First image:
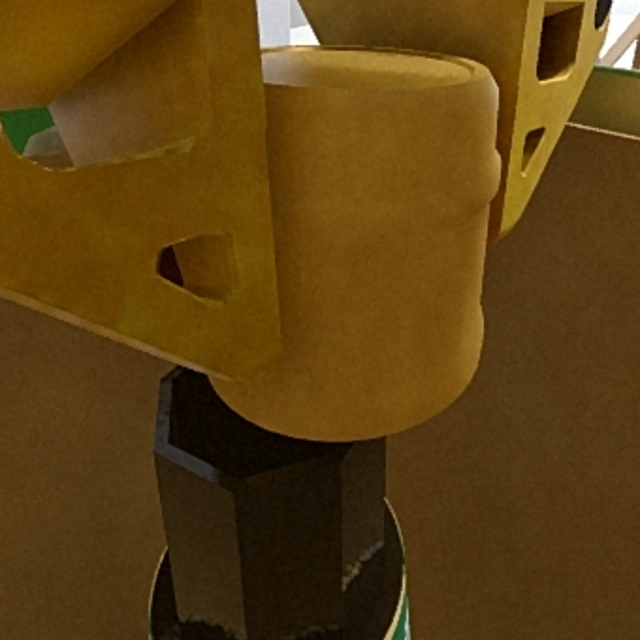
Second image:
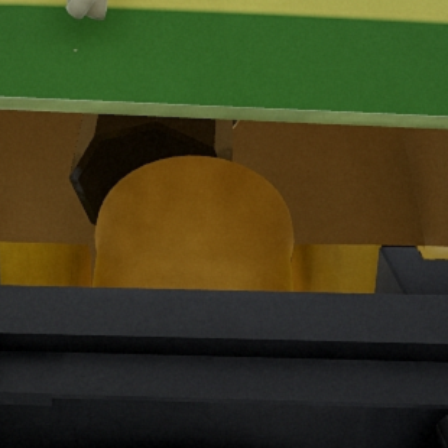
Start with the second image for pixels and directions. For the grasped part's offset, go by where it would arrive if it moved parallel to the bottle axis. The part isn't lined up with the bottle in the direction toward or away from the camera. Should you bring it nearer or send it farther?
Nearer
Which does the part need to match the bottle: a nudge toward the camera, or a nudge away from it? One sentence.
It needs a nudge toward the camera.
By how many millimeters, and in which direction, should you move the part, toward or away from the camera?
4.1 mm toward the camera
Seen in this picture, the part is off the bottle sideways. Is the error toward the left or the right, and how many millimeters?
Toward the right, 8.3 mm
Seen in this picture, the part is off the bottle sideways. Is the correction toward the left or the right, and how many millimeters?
Toward the left, 8.3 mm
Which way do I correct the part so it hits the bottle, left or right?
left
